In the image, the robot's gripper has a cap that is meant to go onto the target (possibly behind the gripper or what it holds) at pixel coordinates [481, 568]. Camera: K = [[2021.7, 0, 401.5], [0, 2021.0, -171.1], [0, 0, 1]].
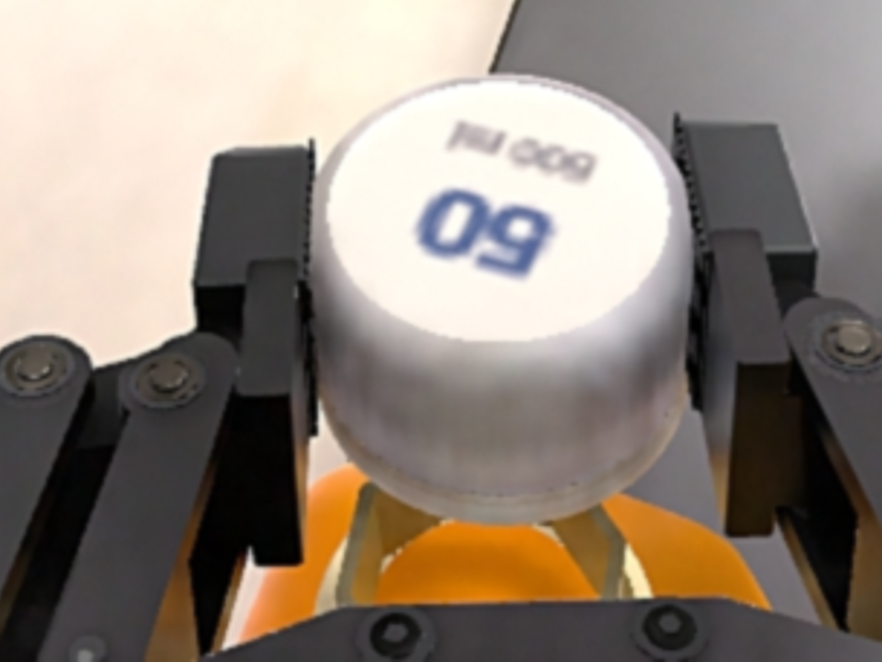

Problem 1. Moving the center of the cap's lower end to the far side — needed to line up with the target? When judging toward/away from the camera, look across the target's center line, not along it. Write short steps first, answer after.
Bottom at (501, 363), target at (481, 568)
Gap along the axis ≈ 16.0 mm
Pushed straight on, it lands at (503, 436)
Its miss has a component of 131.6 px to the far side
Scale that way ≈ 10.79 px/mm
Offset = 131.6 / 10.79 = 12.2 mm
Answer: no
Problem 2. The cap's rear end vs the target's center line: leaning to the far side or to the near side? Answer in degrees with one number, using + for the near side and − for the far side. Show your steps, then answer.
If it were straight, the cap would be seen about 24° from end-on
It's seen about 37° from end-on
Its rear end leans 37 - 24 = 13° to the far side, so its bottom points to the near side
Answer: -13
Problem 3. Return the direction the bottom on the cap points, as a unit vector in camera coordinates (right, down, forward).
[0.04, 0.79, 0.61]
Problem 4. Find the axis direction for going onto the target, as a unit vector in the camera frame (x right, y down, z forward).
[0.05, 0.63, 0.78]
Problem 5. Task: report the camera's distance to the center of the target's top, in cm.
19.3 cm
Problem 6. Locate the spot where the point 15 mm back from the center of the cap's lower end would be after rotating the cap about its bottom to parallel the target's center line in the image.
(499, 285)
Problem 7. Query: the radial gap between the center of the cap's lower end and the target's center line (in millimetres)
12.4
